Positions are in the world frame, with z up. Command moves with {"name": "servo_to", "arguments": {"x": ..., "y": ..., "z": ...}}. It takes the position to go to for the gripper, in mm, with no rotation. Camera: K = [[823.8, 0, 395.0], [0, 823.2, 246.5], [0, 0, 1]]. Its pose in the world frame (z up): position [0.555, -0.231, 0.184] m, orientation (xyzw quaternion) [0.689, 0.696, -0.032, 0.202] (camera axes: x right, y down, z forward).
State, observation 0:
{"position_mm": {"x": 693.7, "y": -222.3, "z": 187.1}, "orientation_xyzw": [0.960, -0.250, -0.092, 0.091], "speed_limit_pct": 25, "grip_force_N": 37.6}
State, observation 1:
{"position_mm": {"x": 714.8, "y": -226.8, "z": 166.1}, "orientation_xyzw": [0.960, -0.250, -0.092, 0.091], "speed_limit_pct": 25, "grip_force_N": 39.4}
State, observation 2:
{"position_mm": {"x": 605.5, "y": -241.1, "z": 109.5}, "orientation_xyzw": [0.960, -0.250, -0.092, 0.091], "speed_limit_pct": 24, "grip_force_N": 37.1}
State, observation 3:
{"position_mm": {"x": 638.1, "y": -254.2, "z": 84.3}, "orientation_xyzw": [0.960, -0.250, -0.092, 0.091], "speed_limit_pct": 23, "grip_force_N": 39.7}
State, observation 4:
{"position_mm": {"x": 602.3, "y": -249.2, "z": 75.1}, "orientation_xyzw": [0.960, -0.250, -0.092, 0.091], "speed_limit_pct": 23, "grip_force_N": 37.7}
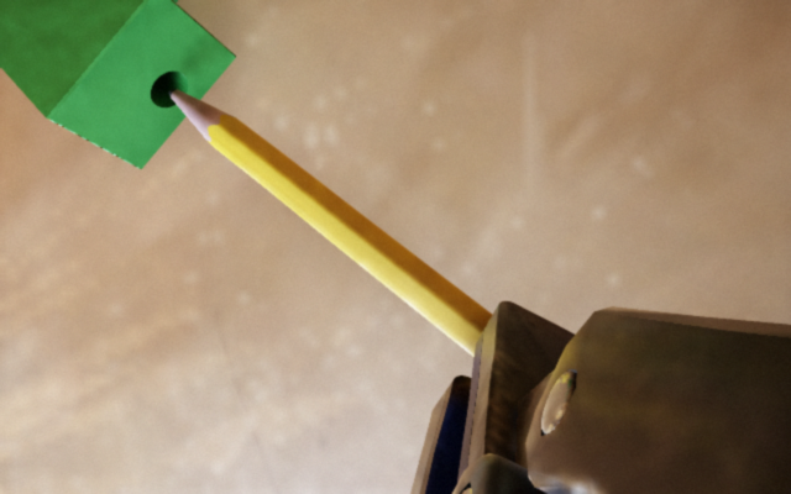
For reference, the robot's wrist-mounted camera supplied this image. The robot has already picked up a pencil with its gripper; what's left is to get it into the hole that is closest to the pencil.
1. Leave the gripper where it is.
{"name": "servo_to", "arguments": {"x": 602.3, "y": -249.2, "z": 75.1}}
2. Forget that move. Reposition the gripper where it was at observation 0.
{"name": "servo_to", "arguments": {"x": 693.7, "y": -222.3, "z": 187.1}}
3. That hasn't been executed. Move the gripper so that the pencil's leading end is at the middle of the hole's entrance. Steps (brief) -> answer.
Now at {"x": 602.3, "y": -249.2, "z": 75.1}
Move by {"x": -0.2, "y": -2.2, "z": -2.6}
x: 602.3 - 0.2 = 602.1
y: -249.2 - 2.2 = -251.4
z: 75.1 - 2.6 = 72.5
So: {"name": "servo_to", "arguments": {"x": 602.1, "y": -251.4, "z": 72.5}}
